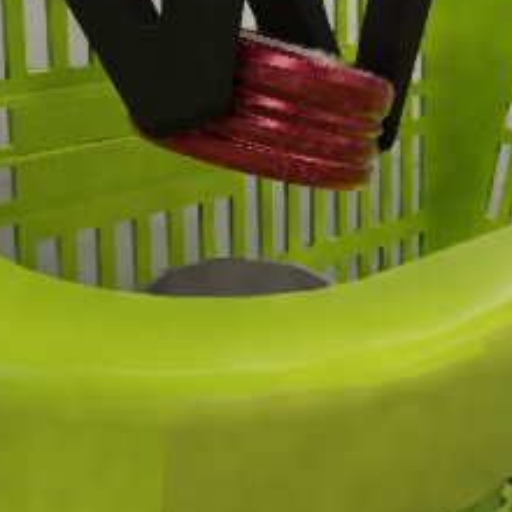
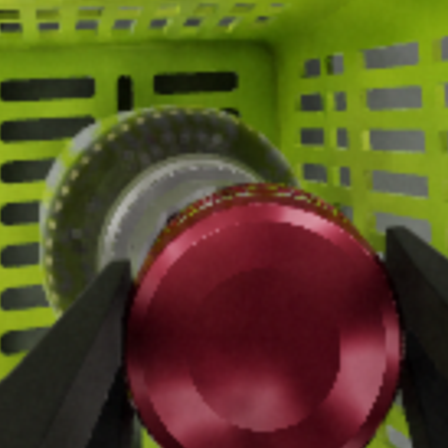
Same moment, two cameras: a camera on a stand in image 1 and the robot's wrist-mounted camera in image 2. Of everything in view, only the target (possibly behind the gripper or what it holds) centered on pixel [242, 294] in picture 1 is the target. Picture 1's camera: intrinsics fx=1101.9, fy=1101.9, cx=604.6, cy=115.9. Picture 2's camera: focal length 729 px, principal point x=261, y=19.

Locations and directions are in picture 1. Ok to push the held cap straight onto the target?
Not yet. Swing the held cap's tail end 11 degrees to the left and 10 degrees nearer to the camera, pivoting on its leading end. Then slide it straight on.
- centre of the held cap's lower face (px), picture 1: x=250, y=160
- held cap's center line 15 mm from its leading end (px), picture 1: x=275, y=71
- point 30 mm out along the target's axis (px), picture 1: x=254, y=121
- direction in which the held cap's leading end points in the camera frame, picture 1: [-0.27, 0.96, 0.01]
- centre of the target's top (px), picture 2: x=223, y=275
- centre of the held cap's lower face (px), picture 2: x=259, y=307
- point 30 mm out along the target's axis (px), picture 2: x=273, y=315
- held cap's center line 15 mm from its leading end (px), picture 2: x=263, y=336
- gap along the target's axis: 23.3 mm
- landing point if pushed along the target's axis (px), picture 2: x=223, y=277
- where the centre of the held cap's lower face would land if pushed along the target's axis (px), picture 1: x=241, y=293
